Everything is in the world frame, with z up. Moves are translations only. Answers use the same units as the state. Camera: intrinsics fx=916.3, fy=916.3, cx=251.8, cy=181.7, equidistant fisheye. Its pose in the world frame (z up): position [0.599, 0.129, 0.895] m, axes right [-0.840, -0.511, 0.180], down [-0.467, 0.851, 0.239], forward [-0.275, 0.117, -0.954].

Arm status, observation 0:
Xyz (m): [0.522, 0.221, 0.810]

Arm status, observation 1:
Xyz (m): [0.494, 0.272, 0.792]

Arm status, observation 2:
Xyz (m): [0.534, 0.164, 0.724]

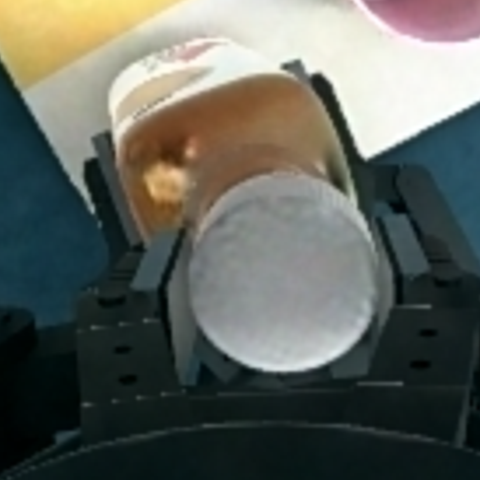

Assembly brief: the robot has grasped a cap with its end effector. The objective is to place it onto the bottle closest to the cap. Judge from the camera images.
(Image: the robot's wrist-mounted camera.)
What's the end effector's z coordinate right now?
0.724
